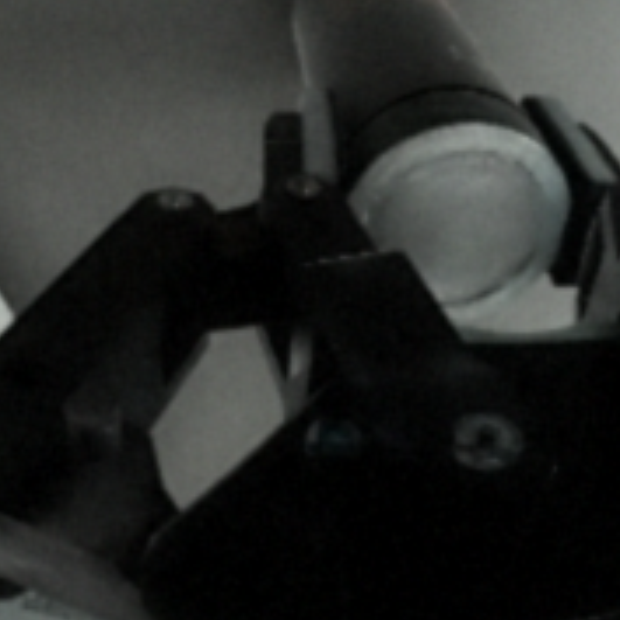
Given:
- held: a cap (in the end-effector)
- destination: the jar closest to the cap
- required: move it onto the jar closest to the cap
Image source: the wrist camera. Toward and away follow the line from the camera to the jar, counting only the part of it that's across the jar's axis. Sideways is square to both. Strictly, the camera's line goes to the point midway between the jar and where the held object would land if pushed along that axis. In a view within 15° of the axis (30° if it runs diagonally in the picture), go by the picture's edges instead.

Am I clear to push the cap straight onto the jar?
Yes. It's lined up and straight, so slide it straight on.

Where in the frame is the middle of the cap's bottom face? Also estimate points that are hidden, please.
(441,192)

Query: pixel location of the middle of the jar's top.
(439,184)

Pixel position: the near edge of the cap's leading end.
(401,101)

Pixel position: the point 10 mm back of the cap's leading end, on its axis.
(452,223)

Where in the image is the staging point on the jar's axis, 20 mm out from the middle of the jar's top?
(466,248)

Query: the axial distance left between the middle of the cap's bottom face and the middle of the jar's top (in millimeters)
2.9 mm

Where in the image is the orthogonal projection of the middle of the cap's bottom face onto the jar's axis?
(443,192)
